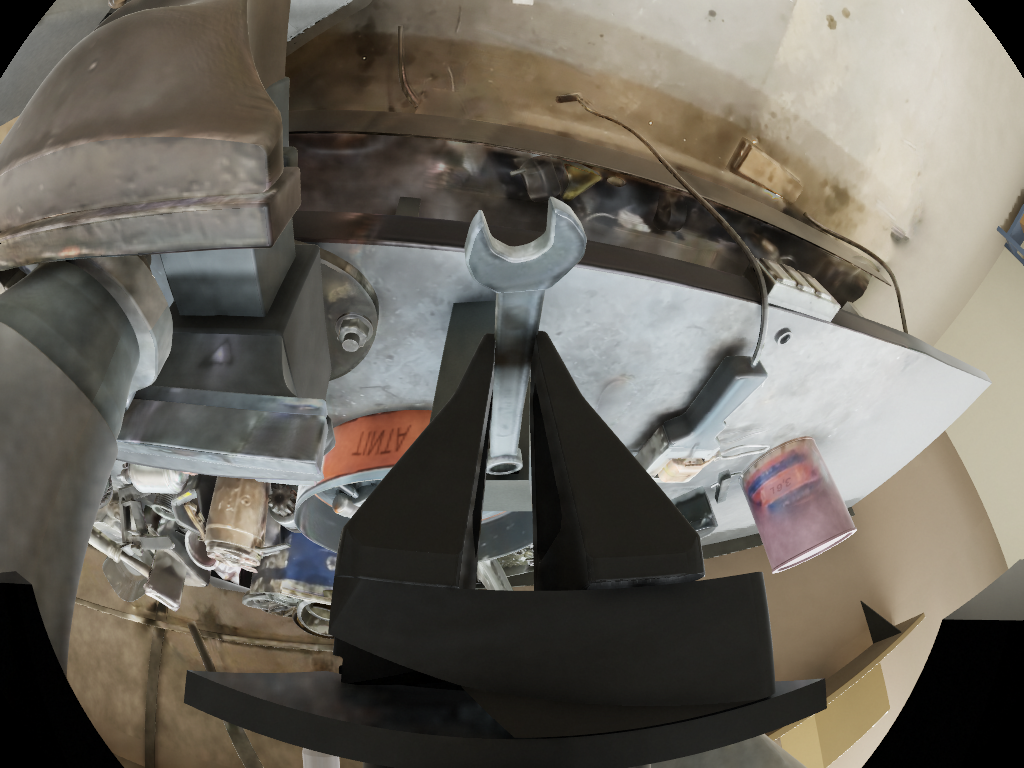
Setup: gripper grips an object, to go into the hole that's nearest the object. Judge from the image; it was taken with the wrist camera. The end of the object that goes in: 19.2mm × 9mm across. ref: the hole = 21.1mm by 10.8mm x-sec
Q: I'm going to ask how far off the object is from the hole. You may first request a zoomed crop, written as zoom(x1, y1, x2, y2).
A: zoom(430, 380, 560, 510)
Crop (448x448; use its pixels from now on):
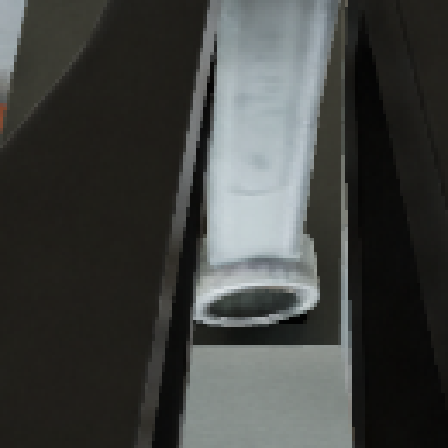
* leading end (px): (247, 298)
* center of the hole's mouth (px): (239, 293)
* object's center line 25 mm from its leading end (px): (254, 239)
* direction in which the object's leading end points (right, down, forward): [-0.06, 0.50, 0.86]
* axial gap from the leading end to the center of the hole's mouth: 4.2 mm
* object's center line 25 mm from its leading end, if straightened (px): (228, 211)
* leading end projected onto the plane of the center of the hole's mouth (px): (250, 311)

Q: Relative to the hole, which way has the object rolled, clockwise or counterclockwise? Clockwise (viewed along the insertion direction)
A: counterclockwise

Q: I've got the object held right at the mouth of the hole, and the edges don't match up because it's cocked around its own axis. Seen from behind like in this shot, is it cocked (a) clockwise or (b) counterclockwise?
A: b

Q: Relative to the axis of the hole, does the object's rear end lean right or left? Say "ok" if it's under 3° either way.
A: right

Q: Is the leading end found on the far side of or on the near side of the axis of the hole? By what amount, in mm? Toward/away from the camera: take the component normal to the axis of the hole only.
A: 3.5 mm to the near side

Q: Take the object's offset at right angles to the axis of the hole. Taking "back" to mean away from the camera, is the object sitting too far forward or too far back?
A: too far forward

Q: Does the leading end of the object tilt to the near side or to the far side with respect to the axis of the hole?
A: far side
